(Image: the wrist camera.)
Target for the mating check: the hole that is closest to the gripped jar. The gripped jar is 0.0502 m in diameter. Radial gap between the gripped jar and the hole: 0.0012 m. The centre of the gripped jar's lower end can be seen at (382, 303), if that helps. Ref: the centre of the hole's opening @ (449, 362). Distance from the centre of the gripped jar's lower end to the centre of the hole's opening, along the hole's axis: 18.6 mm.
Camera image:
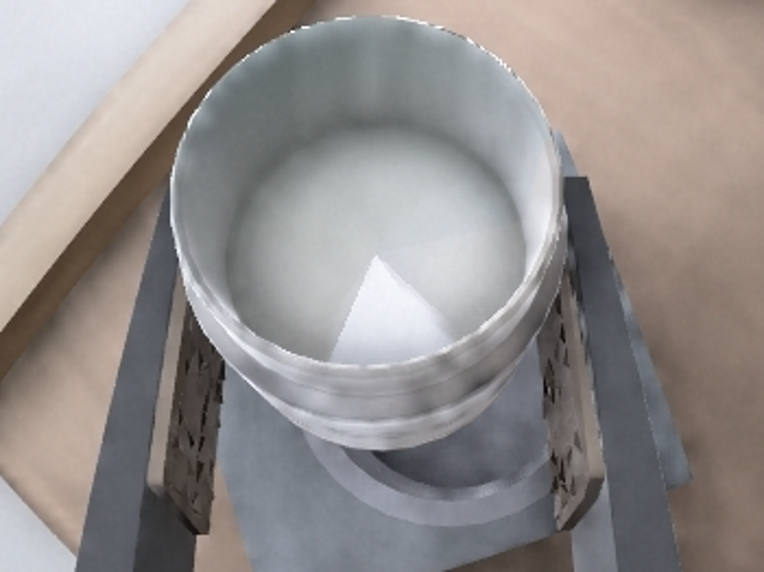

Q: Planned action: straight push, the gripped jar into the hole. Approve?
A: No. Tilt the gripped jar's back end 4.8° left and 7.8° down in the image, pivoting on its leading end. Move the gripped jar 10.5 mm right and 8.9 mm down in the image. Then slide it straight in.
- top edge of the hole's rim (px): (446, 227)
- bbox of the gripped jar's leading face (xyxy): [236, 171, 529, 450]
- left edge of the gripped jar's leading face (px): (236, 302)
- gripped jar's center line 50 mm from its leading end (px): (364, 177)
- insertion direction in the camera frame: [0.14, 0.27, 0.95]
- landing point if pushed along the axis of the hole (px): (394, 318)
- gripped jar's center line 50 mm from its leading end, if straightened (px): (325, 236)
